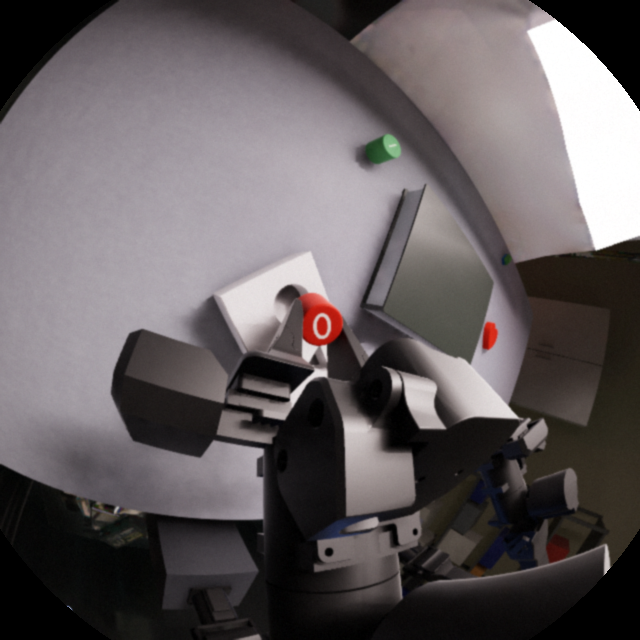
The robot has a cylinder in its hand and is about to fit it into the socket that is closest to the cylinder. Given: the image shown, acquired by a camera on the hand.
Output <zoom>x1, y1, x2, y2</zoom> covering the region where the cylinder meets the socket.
<zoom>270, 260, 370, 360</zoom>
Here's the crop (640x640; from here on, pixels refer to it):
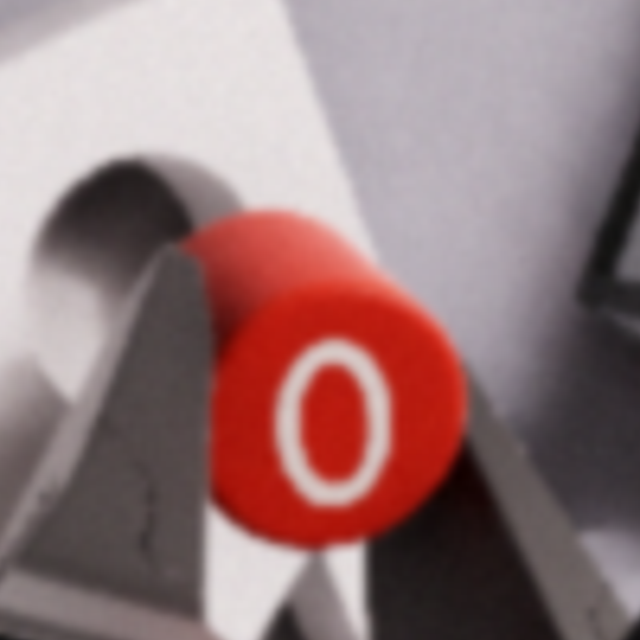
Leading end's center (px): (257, 329)
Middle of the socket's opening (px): (149, 289)
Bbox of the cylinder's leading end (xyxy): [133, 206, 377, 446]
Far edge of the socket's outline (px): (262, 317)
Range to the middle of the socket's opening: 19.7 cm
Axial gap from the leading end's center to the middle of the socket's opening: 13.8 mm
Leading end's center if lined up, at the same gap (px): (206, 303)
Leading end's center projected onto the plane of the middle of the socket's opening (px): (199, 314)

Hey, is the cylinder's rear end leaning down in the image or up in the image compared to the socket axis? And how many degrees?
Down, 15°

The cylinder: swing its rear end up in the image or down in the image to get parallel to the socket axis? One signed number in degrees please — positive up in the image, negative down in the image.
15

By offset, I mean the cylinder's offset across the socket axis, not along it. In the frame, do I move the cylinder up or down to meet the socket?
up

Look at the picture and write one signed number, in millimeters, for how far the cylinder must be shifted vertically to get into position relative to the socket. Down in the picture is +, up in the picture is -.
-1.4 mm

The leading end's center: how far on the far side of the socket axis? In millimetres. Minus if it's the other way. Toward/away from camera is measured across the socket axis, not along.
7.2

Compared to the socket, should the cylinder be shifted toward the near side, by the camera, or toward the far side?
Toward the near side, 7.2 mm.

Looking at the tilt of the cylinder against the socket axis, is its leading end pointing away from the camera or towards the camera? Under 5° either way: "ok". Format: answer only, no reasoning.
Away

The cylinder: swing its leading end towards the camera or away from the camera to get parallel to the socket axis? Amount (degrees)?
Towards, 11°
